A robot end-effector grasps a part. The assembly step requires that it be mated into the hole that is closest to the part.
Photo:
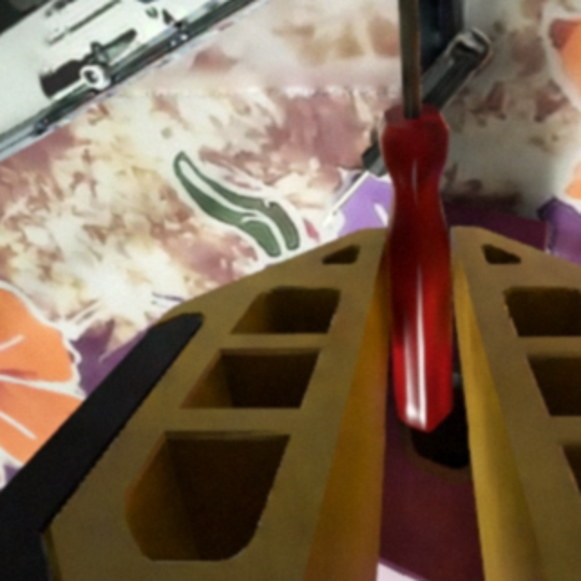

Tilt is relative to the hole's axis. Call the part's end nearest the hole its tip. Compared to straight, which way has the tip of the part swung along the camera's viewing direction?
Toward the camera

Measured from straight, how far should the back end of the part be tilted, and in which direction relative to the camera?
6°, toward the camera

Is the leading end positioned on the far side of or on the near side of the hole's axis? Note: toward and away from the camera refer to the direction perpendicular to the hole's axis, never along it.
Near side

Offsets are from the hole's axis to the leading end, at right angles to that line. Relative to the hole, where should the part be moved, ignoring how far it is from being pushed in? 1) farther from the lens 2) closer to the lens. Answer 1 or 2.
1

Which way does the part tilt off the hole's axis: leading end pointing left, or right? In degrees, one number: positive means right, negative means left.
-1

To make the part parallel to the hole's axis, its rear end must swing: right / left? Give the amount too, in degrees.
1 degree left

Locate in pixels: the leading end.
(424, 410)

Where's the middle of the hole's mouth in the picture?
(448, 415)

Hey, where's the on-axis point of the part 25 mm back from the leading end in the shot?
(419, 294)

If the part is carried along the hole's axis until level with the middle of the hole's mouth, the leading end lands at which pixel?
(426, 435)
